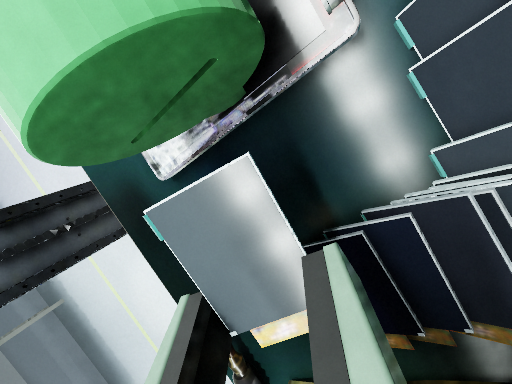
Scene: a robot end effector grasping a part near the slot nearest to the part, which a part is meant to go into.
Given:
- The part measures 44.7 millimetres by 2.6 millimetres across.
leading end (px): (190, 184)
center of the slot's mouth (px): (167, 107)
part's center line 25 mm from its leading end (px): (229, 244)
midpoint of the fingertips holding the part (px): (264, 287)
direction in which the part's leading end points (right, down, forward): [-0.50, -0.84, -0.21]
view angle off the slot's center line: 70°
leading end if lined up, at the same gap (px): (208, 172)
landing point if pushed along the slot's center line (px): (148, 119)
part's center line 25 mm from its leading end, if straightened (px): (230, 246)

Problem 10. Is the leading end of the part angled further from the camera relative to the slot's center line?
no

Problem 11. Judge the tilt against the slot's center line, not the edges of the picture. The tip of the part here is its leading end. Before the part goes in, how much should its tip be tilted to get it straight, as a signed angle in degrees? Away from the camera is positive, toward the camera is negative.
+6°

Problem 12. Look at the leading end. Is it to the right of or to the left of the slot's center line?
left

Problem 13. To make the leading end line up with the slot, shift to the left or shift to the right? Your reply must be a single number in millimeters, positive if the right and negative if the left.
+7

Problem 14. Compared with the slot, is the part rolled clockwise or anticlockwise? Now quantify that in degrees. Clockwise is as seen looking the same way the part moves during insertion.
clockwise, 17°

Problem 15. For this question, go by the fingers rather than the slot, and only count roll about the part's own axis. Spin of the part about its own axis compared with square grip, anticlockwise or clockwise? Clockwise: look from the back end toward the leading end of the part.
clockwise

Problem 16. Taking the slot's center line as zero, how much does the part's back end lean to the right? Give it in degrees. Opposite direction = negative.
0
